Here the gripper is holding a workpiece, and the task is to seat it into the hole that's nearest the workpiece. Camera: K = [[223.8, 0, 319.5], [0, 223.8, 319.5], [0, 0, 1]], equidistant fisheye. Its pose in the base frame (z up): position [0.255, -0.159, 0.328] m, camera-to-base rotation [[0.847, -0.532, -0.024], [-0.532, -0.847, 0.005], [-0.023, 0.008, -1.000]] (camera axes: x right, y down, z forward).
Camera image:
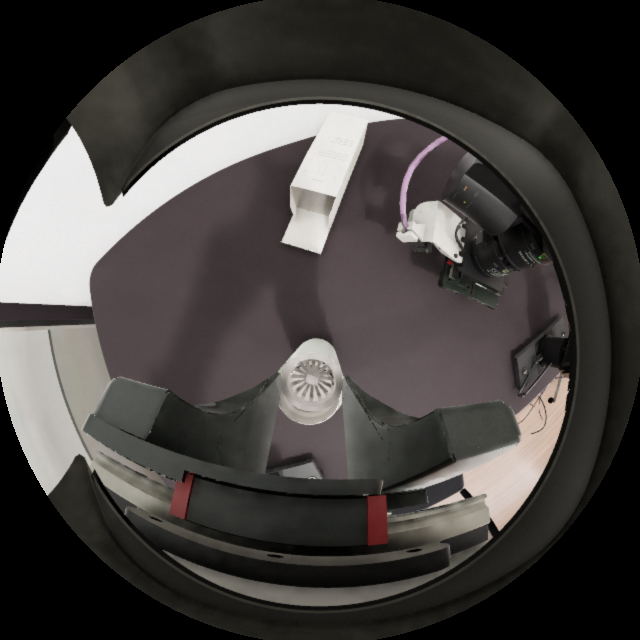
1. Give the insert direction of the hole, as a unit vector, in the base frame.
[0.00, 0.00, -1.00]
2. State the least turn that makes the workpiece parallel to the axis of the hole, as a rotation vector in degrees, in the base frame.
[0, -1, 0]
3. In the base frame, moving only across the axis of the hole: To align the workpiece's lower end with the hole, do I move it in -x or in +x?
-x
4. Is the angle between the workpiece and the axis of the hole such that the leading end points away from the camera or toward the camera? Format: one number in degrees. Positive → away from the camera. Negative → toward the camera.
1
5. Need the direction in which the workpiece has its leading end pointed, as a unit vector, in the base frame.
[-0.01, -0.01, -1.00]
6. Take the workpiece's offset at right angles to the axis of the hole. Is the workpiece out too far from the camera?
No
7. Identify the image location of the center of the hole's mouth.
(308,396)
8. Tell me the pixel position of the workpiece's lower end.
(312,376)
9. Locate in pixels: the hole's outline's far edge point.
(302,422)
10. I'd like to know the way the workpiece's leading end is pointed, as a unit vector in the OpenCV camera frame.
[0.02, 0.00, 1.00]
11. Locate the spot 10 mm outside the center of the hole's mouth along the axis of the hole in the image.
(306,400)
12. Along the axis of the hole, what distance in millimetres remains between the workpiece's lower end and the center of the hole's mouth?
0.5 mm
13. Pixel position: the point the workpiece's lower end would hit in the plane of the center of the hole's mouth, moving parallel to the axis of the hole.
(312,376)
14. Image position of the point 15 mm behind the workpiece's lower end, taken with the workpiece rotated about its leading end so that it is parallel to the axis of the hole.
(311,382)
